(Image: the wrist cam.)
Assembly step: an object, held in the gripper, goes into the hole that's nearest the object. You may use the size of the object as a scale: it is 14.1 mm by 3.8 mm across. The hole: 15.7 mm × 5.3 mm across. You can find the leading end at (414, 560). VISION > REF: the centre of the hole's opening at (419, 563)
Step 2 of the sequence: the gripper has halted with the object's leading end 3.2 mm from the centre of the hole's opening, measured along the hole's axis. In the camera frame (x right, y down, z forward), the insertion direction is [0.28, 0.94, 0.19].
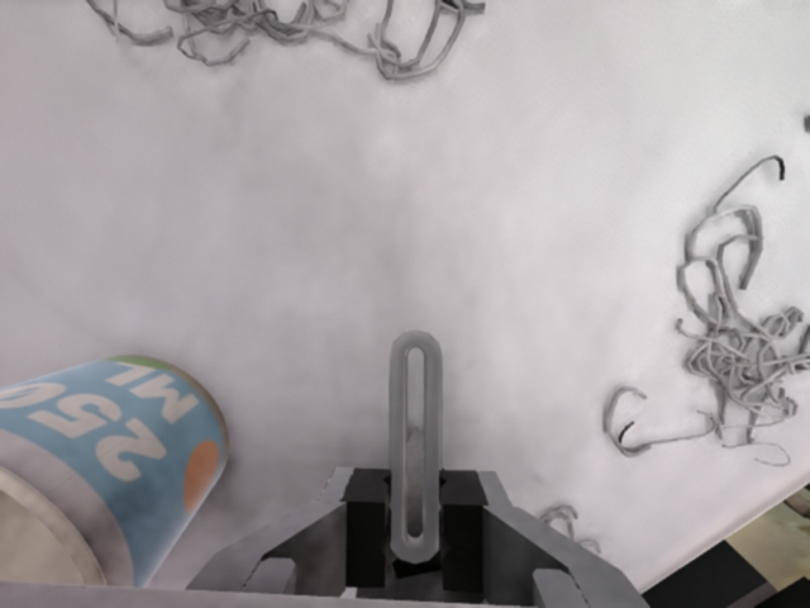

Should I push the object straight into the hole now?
No. Tilt the object's rear end 19° left and 9° closer to the camera, pivoting on its leading end. Shift the object 1 mm right and 1 mm farther from the camera. Then push it straight in.
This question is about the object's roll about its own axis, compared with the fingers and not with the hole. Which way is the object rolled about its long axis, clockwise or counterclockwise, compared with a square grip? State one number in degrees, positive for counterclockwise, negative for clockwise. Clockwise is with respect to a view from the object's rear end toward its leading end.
1
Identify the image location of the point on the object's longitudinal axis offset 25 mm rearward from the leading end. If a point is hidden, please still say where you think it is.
(415, 462)
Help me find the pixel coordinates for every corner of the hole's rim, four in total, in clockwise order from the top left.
(392, 559), (446, 547), (449, 568), (390, 580)
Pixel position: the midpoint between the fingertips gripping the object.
(415, 493)
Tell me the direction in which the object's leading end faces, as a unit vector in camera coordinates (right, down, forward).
[-0.01, 1.00, -0.05]
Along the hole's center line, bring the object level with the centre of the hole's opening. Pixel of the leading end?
(418, 570)
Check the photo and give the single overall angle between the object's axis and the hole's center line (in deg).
22
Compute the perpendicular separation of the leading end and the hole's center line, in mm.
2
